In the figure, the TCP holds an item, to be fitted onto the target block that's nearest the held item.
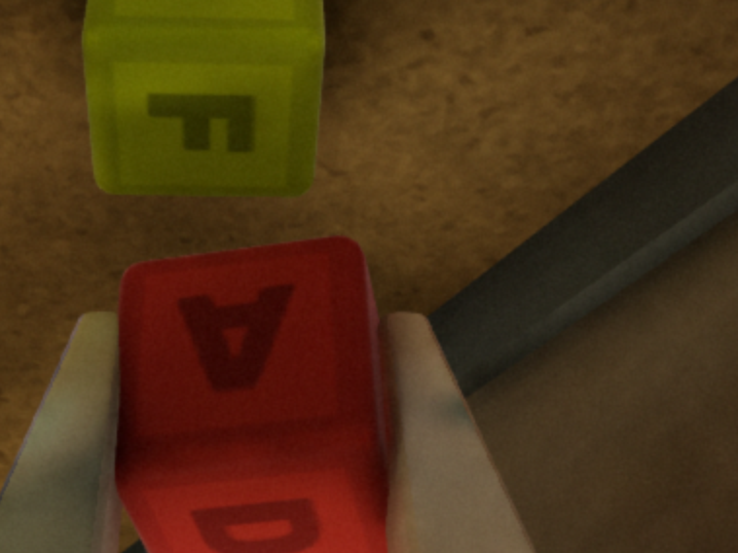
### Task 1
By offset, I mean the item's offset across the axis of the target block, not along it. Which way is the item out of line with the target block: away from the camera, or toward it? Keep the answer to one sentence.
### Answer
It is out of line away from the camera.

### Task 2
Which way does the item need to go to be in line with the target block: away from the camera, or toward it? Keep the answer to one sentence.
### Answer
It needs to go toward the camera.

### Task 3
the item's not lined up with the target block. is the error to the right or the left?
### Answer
to the right

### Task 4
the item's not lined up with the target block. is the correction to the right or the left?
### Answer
to the left

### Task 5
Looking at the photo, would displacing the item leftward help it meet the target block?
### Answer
Yes

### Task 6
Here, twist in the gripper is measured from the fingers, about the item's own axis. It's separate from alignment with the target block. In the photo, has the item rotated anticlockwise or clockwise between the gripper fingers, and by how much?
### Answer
It has rotated 12.1° anticlockwise between the fingers.

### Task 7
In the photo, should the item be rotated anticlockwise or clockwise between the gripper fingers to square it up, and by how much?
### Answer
It should be rotated 12.1° clockwise between the fingers.

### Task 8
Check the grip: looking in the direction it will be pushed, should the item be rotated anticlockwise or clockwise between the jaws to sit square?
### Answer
It should be rotated clockwise between the jaws.

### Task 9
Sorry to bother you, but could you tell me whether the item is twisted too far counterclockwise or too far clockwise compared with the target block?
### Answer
Counterclockwise

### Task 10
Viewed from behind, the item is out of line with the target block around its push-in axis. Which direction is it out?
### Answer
Counterclockwise
